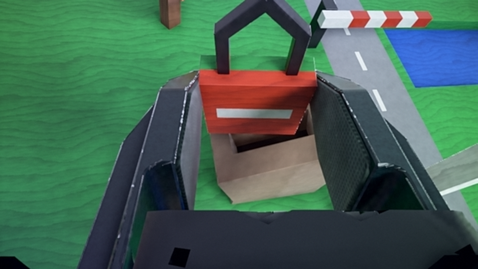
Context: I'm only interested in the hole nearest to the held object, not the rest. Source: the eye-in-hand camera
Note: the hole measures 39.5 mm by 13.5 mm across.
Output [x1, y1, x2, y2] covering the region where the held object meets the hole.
[150, 0, 380, 230]
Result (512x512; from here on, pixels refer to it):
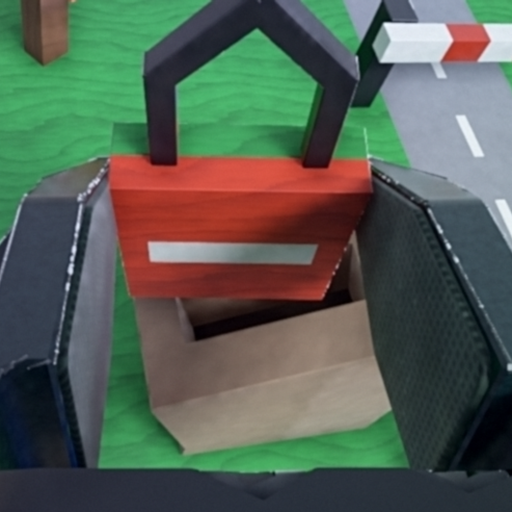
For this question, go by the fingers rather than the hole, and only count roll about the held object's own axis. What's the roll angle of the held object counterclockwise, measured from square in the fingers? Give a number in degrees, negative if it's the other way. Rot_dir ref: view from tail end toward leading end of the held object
-2
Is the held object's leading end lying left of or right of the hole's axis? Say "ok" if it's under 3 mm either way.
left
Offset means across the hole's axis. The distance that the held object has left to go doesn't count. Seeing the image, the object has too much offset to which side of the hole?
The left
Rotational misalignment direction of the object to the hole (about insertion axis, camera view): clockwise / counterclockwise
clockwise
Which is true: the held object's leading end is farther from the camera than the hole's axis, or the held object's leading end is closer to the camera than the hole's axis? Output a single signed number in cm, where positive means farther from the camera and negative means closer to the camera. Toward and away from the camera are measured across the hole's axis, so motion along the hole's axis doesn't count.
0.24
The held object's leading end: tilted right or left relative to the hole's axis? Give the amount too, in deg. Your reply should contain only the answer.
10° left
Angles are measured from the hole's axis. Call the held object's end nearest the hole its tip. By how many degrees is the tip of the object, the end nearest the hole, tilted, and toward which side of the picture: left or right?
10° to the left
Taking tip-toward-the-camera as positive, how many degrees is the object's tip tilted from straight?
-3 degrees
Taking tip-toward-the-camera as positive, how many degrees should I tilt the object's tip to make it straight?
3 degrees
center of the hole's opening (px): (269, 292)
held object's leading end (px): (225, 271)
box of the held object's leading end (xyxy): [129, 243, 322, 300]
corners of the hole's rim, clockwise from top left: (173, 287), (352, 242), (371, 298), (184, 344)
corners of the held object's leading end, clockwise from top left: (132, 243), (318, 246), (322, 300), (129, 297)
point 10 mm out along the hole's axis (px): (265, 271)
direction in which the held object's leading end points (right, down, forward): [-0.02, 0.40, 0.92]
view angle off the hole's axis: 26°
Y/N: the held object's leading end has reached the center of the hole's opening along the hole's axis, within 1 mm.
no
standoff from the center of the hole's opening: 0.95 cm
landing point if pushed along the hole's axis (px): (231, 291)
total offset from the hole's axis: 0.81 cm
